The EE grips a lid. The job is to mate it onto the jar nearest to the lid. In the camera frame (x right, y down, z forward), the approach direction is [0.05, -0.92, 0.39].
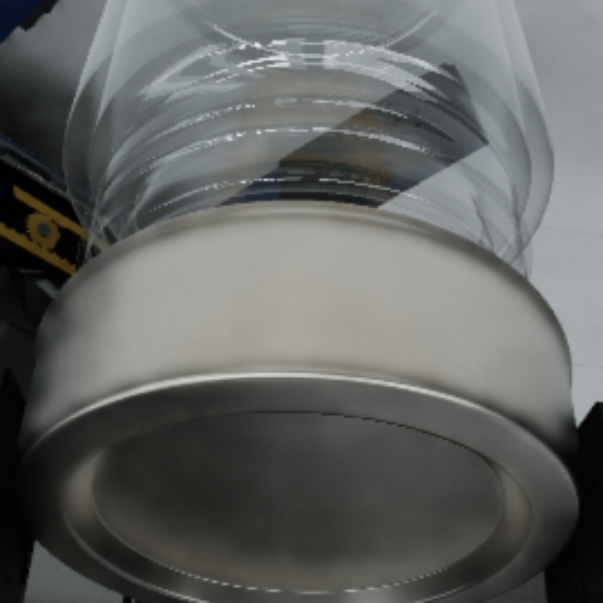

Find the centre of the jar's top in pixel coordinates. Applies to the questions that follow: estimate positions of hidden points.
(302, 327)
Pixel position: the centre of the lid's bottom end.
(301, 407)
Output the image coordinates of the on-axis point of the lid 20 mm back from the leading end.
(296, 541)
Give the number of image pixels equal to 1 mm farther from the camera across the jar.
3.7
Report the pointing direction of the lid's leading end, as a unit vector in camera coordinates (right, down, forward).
[0.05, -0.83, 0.55]
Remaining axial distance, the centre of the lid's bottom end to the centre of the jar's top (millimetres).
9.1 mm
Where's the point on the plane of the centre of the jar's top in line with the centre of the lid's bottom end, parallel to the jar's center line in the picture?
(303, 349)
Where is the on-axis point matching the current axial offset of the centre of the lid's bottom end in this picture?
(300, 388)
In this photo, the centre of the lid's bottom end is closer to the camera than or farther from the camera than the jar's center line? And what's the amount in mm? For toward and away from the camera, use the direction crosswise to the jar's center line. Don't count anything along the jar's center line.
farther, 6.1 mm
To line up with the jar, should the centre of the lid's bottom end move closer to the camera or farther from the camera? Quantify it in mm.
closer, 6.1 mm
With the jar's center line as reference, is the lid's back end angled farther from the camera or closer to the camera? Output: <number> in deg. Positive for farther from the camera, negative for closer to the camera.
-10
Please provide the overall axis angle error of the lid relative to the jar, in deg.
10 degrees
